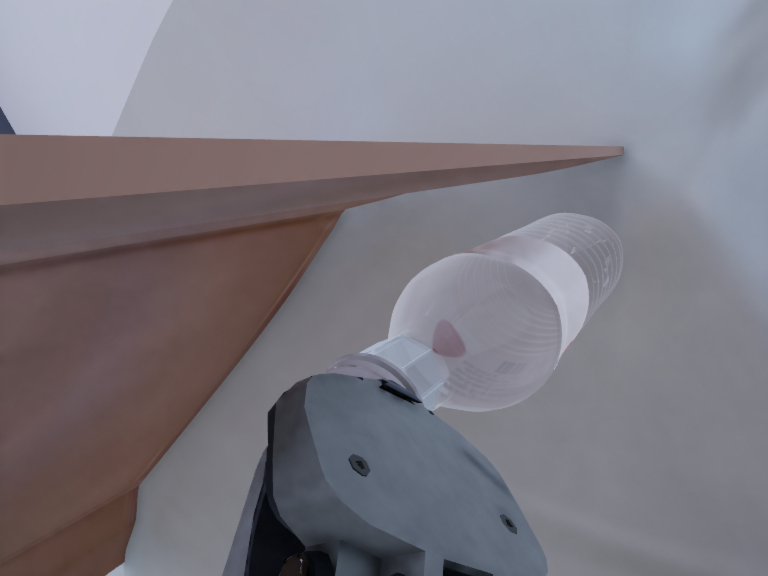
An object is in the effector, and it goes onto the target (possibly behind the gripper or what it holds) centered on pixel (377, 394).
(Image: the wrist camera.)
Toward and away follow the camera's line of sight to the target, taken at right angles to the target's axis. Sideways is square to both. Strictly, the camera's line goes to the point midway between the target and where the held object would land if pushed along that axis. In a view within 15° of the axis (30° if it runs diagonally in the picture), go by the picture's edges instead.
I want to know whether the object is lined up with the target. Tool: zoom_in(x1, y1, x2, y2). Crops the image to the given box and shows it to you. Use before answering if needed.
zoom_in(260, 300, 460, 500)
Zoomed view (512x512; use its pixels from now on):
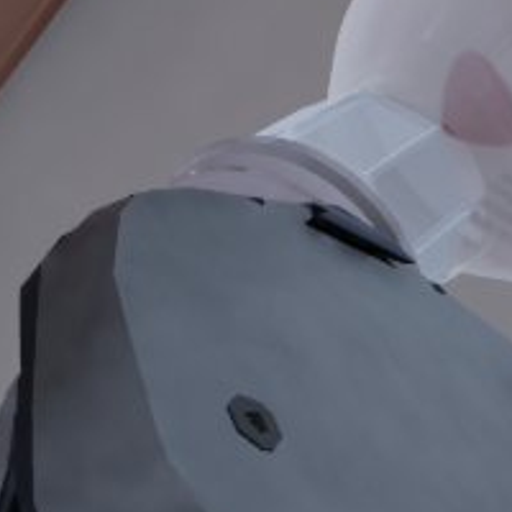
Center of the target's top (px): (301, 241)
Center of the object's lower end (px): (286, 271)
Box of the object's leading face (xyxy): [163, 136, 424, 402]
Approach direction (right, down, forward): [0.54, -0.21, 0.82]
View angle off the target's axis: 42°
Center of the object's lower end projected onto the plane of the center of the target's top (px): (302, 261)
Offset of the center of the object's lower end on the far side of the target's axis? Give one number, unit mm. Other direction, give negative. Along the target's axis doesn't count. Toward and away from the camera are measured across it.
1.5
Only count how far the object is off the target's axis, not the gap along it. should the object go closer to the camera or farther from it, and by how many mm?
closer to the camera, 1.5 mm
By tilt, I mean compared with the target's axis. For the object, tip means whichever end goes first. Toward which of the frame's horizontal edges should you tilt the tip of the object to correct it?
Toward the bottom edge
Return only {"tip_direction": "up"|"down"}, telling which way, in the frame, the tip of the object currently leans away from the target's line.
{"tip_direction": "up"}
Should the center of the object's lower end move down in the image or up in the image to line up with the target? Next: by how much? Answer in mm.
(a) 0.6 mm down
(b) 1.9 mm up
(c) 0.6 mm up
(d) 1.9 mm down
b
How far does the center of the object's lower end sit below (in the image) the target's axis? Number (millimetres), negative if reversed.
1.9
